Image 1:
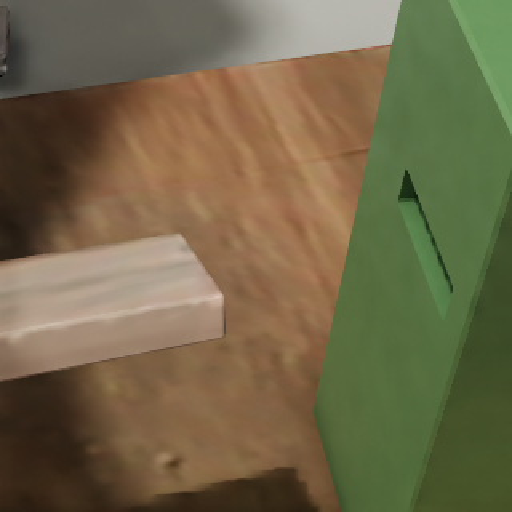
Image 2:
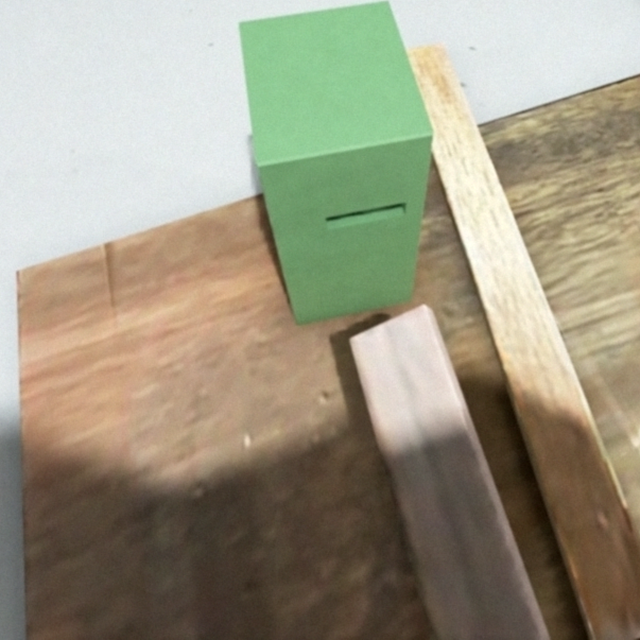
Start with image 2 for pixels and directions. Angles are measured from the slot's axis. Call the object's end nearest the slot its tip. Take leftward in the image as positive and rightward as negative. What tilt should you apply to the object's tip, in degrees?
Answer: -4.1°
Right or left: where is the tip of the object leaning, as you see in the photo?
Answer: left
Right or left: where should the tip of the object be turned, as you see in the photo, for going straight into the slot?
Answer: right
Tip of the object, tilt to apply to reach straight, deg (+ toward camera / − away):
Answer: -1.6°
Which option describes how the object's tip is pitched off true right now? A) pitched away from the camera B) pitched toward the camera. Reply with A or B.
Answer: B
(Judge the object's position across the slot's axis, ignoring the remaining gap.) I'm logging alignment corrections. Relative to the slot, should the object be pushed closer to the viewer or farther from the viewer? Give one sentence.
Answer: It should be pushed closer to the viewer.
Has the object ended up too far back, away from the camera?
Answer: Yes
